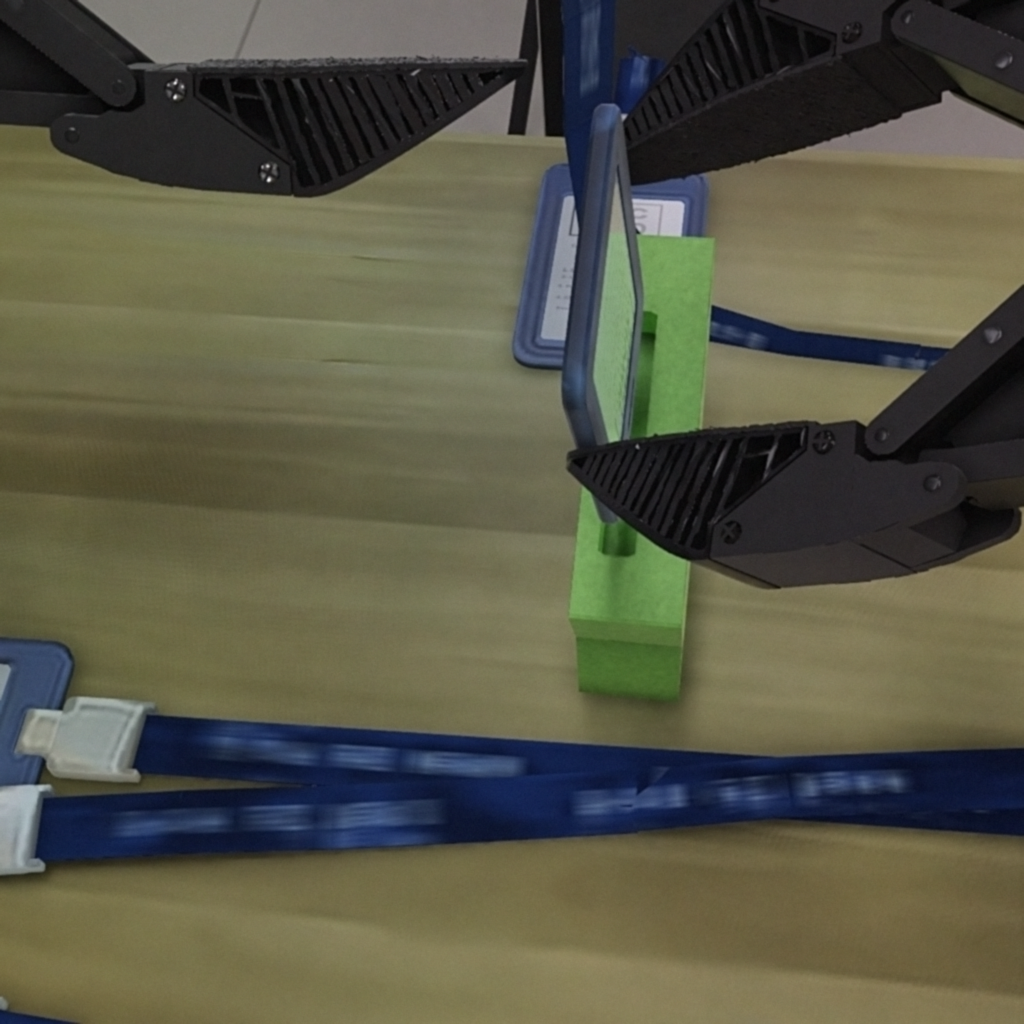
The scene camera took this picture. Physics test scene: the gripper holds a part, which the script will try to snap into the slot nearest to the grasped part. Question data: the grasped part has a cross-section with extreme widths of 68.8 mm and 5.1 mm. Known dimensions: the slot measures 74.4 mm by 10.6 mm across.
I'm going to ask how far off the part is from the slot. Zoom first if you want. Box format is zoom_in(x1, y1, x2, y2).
zoom_in(270, 110, 810, 650)
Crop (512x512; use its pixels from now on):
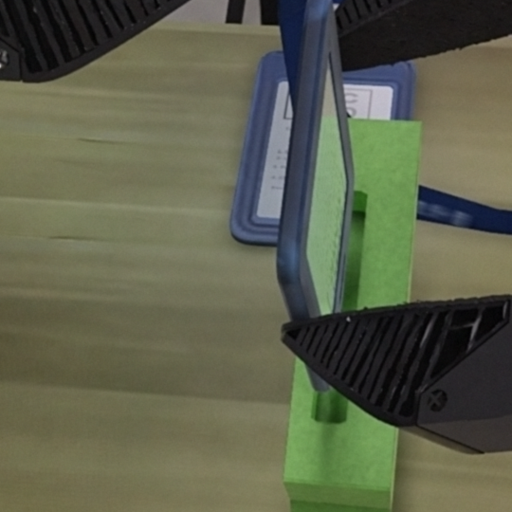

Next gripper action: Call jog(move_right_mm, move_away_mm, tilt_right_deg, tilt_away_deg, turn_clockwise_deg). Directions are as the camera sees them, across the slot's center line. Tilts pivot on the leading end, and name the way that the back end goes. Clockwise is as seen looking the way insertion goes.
jog(0.6, -0.3, 2, 0, -1)

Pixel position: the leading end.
(335, 286)

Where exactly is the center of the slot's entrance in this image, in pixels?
(339, 304)

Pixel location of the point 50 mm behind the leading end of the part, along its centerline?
(323, 223)

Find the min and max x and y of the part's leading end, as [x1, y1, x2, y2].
[315, 189, 354, 386]

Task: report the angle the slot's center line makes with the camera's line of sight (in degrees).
17.8°

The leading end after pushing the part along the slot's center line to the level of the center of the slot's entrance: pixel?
(337, 303)
